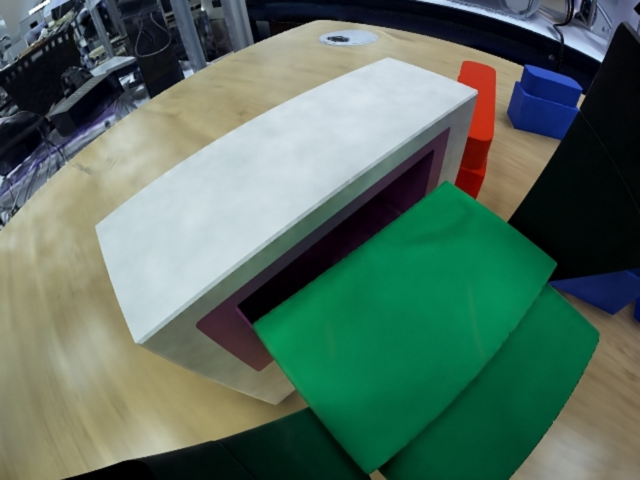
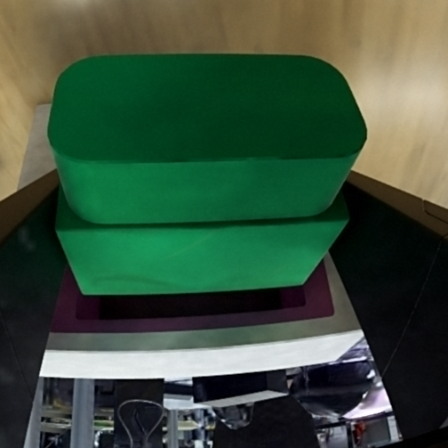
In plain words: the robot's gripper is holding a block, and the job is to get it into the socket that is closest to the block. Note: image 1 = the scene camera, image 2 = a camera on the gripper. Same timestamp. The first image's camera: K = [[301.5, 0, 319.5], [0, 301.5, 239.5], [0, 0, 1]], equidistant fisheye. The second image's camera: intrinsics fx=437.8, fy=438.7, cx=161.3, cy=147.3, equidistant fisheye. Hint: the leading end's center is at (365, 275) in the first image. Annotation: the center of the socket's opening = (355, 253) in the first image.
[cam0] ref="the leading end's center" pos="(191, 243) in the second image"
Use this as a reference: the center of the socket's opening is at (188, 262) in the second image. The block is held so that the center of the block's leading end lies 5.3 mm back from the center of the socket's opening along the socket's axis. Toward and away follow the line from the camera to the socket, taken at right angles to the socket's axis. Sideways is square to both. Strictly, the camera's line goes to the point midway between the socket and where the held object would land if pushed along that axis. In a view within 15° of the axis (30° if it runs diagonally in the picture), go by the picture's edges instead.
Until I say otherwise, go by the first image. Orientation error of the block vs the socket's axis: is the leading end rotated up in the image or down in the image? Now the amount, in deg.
4° up
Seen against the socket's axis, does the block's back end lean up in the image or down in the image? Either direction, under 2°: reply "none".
down
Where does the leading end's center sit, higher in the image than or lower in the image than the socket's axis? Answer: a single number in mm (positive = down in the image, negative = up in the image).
3
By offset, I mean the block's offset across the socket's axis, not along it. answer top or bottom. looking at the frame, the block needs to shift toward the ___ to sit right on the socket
top
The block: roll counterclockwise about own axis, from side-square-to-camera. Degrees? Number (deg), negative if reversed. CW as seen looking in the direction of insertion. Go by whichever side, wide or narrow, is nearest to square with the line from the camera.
-20
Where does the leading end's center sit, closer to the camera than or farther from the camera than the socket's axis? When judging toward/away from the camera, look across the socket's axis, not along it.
farther
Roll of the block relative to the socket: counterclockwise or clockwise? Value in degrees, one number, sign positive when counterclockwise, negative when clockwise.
1
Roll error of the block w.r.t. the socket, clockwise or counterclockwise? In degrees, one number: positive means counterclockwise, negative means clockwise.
1
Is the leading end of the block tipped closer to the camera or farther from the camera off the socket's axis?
farther
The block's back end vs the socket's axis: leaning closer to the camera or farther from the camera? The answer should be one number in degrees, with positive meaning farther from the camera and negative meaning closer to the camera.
-4
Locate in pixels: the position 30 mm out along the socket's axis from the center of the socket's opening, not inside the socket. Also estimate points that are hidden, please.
(442, 325)
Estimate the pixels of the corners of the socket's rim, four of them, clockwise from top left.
(233, 307), (434, 147), (418, 224), (275, 353)
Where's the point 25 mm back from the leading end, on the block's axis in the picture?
(432, 339)
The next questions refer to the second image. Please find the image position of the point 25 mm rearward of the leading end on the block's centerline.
(198, 197)
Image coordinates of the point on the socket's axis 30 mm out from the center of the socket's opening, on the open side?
(184, 207)
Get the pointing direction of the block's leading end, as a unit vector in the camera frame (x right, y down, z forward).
[-0.01, 0.63, 0.78]
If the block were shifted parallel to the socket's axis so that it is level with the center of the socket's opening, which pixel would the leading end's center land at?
(192, 251)
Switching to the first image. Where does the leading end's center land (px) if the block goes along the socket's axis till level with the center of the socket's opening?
(352, 263)
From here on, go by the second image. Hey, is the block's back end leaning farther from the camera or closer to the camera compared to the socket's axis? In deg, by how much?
2° closer
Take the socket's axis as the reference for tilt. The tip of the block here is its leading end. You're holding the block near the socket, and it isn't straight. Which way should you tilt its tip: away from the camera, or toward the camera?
toward
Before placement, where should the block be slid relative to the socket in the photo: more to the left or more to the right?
It should be slid more to the left.
